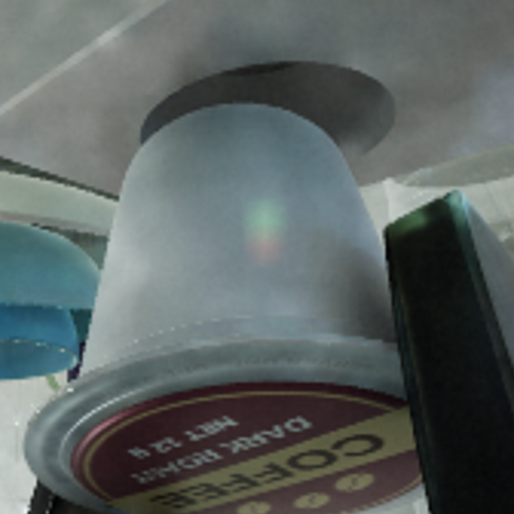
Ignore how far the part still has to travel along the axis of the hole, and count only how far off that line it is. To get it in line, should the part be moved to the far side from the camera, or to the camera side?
To the camera side, 3.0 mm.

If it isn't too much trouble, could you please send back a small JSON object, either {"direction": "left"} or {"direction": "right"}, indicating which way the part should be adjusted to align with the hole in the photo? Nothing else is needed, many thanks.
{"direction": "right"}

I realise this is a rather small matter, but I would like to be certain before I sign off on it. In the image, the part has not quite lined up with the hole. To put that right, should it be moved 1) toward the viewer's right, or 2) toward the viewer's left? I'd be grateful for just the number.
1

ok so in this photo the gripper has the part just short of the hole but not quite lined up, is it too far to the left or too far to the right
too far to the left

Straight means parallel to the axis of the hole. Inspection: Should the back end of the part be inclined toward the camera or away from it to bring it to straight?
The back end should be inclined 27° away from the camera.
